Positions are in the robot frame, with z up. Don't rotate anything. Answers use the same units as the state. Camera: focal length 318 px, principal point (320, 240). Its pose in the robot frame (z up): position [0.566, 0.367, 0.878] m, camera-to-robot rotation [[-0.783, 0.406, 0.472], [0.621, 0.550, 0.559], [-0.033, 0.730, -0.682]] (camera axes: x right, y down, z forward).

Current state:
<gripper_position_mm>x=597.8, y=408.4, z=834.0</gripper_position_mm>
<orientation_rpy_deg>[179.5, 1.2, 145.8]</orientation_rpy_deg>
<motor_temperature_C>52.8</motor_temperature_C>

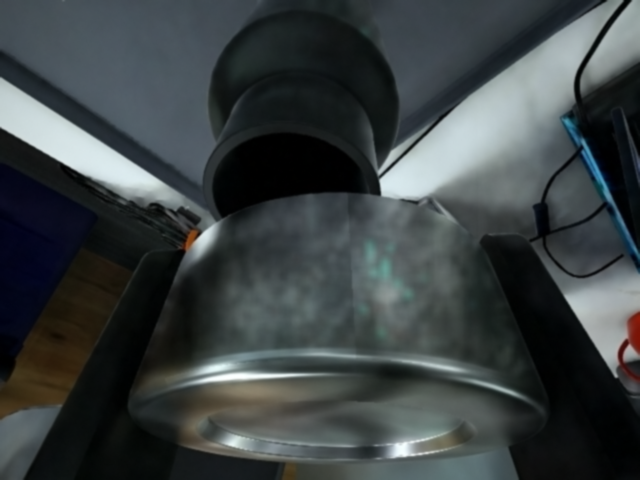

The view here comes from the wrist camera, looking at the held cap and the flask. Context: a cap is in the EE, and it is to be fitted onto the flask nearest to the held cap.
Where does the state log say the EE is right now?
x=597.8, y=408.4, z=834.0
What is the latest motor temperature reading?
52.8 C
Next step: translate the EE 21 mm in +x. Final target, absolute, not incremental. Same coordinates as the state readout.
x=618.8, y=408.4, z=834.0
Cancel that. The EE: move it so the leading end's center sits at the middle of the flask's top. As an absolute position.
x=609.6, y=404.9, z=799.6
